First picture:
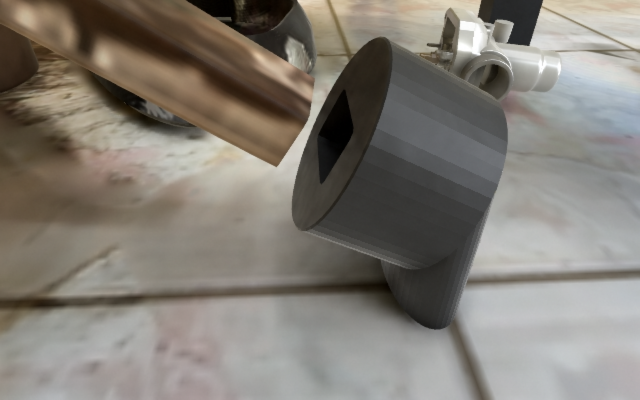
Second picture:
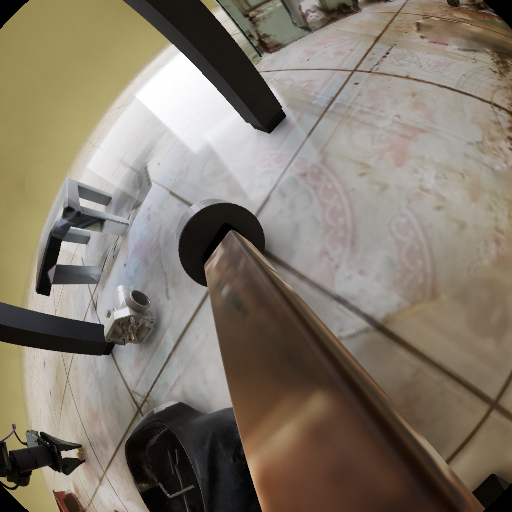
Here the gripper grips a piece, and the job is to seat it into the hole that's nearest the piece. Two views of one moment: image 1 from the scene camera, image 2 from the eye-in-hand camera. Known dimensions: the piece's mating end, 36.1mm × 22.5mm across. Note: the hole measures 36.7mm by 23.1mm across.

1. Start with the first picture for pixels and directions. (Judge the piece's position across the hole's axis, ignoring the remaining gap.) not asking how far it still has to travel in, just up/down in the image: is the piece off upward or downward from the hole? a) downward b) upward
a
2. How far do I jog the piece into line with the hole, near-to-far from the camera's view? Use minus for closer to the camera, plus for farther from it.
-2.0 mm
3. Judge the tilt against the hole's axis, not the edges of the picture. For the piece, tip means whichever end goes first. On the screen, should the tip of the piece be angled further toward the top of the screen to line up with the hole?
Yes
